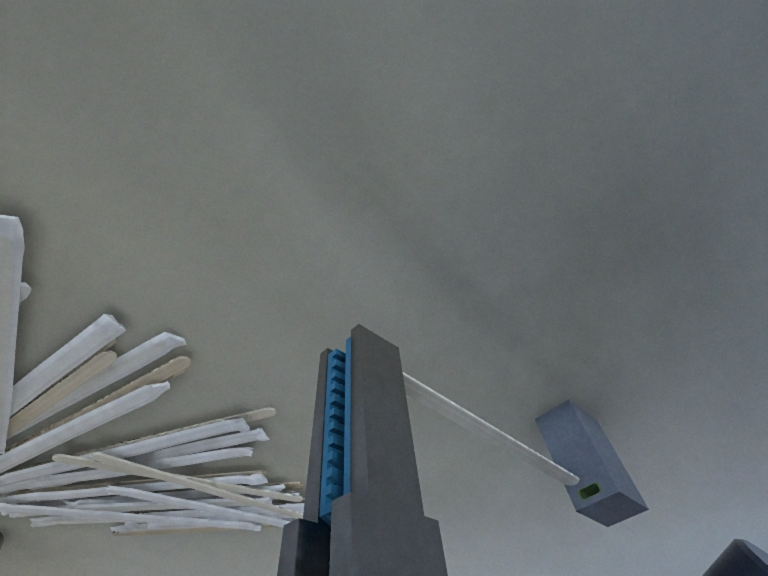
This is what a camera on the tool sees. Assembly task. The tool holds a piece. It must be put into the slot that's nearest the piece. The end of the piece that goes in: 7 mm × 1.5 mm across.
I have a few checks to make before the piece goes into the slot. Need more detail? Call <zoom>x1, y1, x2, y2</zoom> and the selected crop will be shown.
<zoom>530, 430, 630, 530</zoom>
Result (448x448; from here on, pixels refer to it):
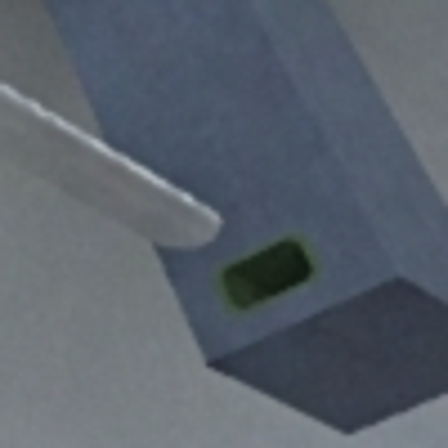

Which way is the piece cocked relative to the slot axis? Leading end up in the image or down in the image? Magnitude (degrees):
down, 1 degree

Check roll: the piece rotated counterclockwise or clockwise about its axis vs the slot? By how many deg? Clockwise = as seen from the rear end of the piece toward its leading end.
clockwise, 4 degrees

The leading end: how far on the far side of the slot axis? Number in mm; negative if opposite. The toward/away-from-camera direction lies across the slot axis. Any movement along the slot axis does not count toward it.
-5

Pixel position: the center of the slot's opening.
[266, 274]

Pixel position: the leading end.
[201, 237]

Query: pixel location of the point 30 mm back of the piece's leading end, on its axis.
[49, 148]

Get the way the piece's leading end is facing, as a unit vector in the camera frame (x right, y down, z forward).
[0.71, 0.51, 0.48]

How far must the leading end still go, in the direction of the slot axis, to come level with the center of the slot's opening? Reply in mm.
24 mm

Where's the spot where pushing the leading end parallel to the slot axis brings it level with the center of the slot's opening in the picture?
[308, 297]

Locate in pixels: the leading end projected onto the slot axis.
[158, 213]
